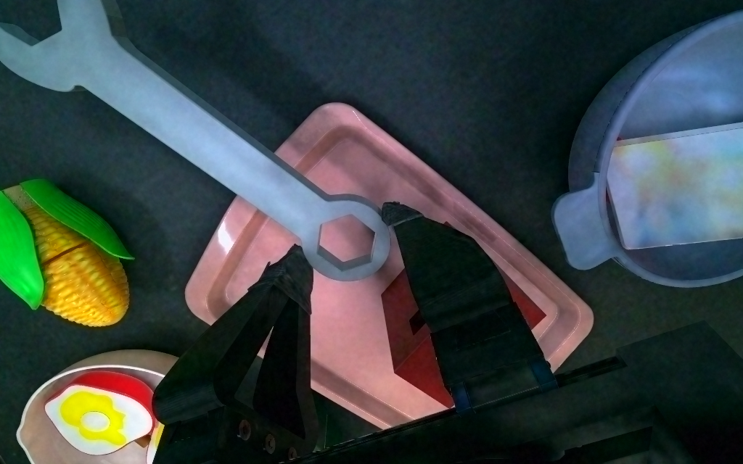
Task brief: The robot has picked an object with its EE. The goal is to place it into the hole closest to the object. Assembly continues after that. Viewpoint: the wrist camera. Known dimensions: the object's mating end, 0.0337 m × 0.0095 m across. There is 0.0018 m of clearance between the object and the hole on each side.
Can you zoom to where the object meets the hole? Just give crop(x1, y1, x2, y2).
crop(120, 0, 580, 460)
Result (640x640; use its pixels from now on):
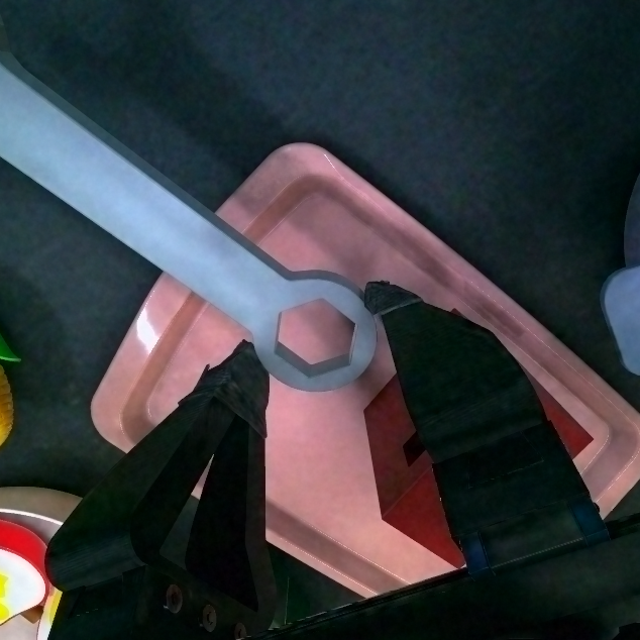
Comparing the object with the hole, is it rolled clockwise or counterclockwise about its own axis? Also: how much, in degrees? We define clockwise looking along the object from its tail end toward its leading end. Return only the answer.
Clockwise, 6°
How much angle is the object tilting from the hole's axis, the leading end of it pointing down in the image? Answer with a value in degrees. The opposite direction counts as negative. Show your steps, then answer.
Leading end at x=362, y=366
50 mm back along its center line: x=232, y=270
If it were straight, that would be at x=232, y=270
The difference has a component of 0.3 px down in the image
At about 3.4 px/mm, that's 0.3 / 3.4 = 0.1 mm
Its tail end leans asin(0.1 / 50) = 0° that way
Answer: 0
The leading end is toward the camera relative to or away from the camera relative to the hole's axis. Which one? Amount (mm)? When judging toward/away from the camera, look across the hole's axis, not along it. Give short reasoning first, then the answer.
Leading end at x=362, y=366, hole at x=442, y=416
Gap along the axis ≈ 30.7 mm
Pushed straight in, it lands at x=433, y=418
Its miss has a component of 6.3 px away from the camera
Scale that way ≈ 1.45 px/mm
Offset = 6.3 / 1.45 = 4.3 mm
Answer: Away, 4.3 mm
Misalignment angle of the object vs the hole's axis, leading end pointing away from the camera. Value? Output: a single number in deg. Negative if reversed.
1
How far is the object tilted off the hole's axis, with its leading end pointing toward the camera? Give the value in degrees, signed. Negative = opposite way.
-1
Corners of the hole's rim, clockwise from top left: x=475, y=366, x=488, y=383, x=408, y=468, x=402, y=446
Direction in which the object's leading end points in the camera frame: [0.77, 0.58, 0.25]
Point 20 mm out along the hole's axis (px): x=396, y=382
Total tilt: 1°
